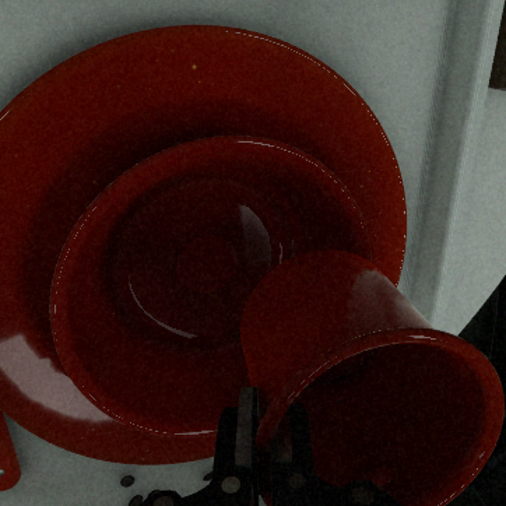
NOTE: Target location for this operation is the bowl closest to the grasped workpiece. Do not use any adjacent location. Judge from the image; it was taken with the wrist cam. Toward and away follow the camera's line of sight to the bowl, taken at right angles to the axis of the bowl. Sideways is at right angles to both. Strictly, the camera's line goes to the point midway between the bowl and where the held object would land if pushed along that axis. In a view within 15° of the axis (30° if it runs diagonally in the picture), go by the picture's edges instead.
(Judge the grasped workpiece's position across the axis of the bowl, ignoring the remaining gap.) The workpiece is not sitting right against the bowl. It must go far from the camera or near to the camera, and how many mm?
Near to the camera, by 26.6 mm.

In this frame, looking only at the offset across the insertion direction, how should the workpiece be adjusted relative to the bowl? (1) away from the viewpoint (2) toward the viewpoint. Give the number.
2

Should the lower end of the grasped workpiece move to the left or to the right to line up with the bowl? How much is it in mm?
27.3 mm left

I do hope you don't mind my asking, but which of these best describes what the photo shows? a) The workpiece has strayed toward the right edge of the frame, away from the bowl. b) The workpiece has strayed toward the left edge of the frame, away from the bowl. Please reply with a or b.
a

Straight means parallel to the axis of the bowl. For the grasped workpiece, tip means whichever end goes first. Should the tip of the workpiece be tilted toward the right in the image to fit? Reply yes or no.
no

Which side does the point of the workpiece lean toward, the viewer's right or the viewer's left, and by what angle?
The viewer's right, 9°

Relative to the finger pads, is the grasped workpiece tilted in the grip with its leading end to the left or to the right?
left
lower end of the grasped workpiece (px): (318, 321)
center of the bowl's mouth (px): (232, 302)
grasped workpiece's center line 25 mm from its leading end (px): (333, 350)
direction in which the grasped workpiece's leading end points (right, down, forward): [-0.21, -0.37, 0.90]
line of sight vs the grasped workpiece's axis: 36 degrees
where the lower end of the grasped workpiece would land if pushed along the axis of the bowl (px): (299, 301)
